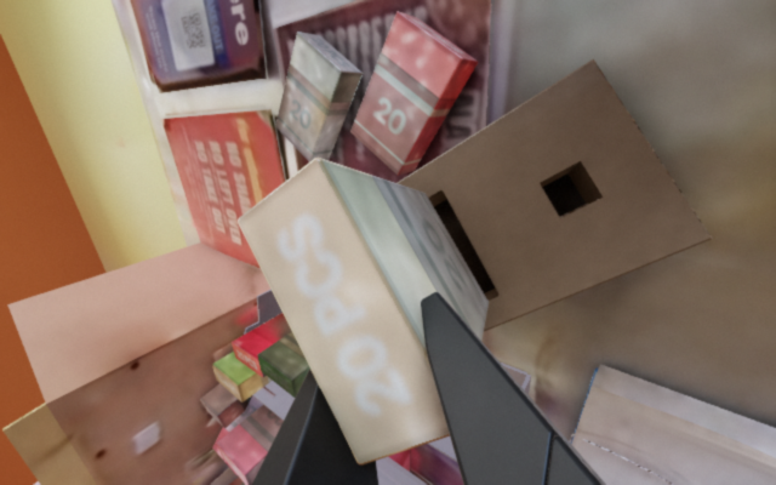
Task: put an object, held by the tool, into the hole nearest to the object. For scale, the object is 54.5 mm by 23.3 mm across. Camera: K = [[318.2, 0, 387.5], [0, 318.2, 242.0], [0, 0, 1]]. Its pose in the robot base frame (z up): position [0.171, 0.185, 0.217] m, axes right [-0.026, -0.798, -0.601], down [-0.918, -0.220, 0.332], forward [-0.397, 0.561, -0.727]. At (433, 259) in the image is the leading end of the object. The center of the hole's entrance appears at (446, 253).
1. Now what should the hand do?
Tilt the object's back end 2 degrees toward the top of the picture, pivoting on its leading end. Move the object 3.4 mm right and 2.0 mm toward the top of the picture. Then guide it straight in.
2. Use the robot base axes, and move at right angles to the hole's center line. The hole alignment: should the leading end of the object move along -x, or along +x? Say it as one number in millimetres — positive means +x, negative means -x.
2.2
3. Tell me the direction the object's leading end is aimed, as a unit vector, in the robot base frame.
[-0.32, 0.27, -0.91]
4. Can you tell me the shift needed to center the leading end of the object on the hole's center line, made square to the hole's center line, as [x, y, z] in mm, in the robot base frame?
[2.2, -2.8, -1.7]
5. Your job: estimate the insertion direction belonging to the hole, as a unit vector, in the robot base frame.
[-0.36, 0.25, -0.90]
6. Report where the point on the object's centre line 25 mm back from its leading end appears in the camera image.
(418, 267)
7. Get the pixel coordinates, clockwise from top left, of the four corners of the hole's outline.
(399, 214), (442, 189), (499, 295), (451, 316)
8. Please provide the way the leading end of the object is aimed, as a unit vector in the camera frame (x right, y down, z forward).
[0.34, -0.07, 0.94]
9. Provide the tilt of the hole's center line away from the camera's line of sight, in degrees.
11
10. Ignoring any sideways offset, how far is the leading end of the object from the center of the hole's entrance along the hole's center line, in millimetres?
Hard to tell when looking along the axis: probably 6 to 22 mm. A look from the side would settle it.
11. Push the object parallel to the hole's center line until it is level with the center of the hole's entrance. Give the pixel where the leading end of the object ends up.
(439, 257)
